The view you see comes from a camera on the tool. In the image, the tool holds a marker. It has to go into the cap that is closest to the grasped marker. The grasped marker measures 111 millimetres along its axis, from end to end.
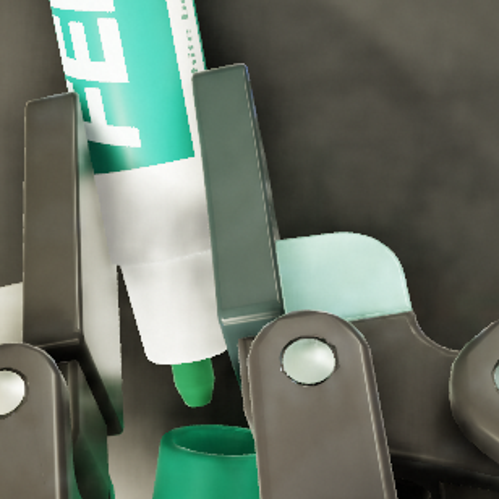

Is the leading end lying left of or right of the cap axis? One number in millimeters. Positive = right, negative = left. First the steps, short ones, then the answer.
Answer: Leading end at (199, 404), cap at (221, 440)
Gap along the axis ≈ 5.2 mm
Pushed straight in, it lands at (196, 442)
Its miss has a component of 24.6 px left
Scale that way ≈ 7.66 px/mm
Offset = 24.6 / 7.66 = 3.2 mm
=> -3.2
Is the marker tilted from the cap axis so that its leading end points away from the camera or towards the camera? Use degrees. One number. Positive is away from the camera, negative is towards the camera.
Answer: 3
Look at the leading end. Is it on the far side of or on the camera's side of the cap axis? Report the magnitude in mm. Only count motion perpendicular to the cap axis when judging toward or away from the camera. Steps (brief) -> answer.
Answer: Leading end at (199, 404), cap at (221, 440)
Gap along the axis ≈ 5.2 mm
Pushed straight in, it lands at (196, 442)
Its miss has a component of 4.4 px towards the camera
Scale that way ≈ 2.09 px/mm
Offset = 4.4 / 2.09 = 2.1 mm
=> camera's side, 2.1 mm
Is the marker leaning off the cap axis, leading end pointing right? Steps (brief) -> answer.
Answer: Leading end at (199, 404)
50 mm back along its center line: (126, 26)
If it were straight, that would be at (219, 19)
The difference has a component of 91.8 px left
At about 7.86 px/mm, that's 91.8 / 7.86 = 11.7 mm
Its rear end leans asin(11.7 / 50) = 14° that way, so its leading end points right
=> yes
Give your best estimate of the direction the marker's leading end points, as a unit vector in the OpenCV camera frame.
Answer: [0.20, 0.98, 0.09]
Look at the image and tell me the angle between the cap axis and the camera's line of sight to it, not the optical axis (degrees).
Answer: 74 degrees
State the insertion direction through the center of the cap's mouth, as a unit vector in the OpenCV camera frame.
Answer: [-0.04, 1.00, 0.07]
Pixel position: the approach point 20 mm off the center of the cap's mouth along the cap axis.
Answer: (230, 291)
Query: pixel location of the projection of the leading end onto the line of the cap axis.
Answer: (223, 402)
